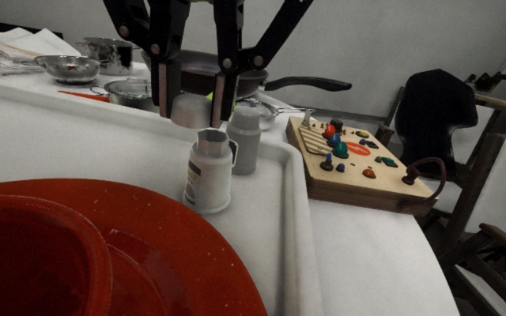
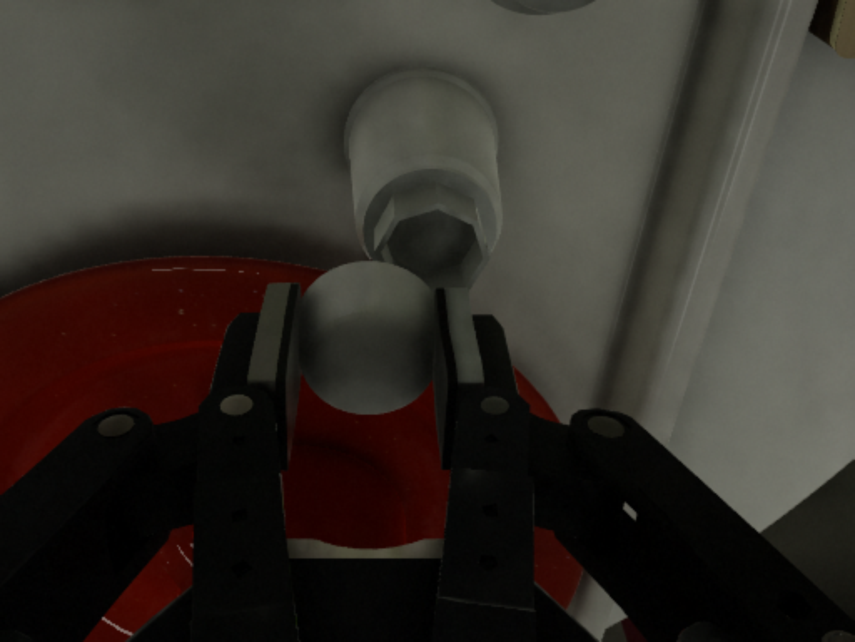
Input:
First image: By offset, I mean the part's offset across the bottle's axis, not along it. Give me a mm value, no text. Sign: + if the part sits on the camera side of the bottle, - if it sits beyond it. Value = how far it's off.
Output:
6

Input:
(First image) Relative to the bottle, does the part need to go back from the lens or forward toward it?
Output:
Back from the lens, 6 mm.

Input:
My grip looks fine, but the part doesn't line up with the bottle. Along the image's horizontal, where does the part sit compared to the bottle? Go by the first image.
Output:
To the left of it.

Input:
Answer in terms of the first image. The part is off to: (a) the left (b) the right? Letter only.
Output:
a
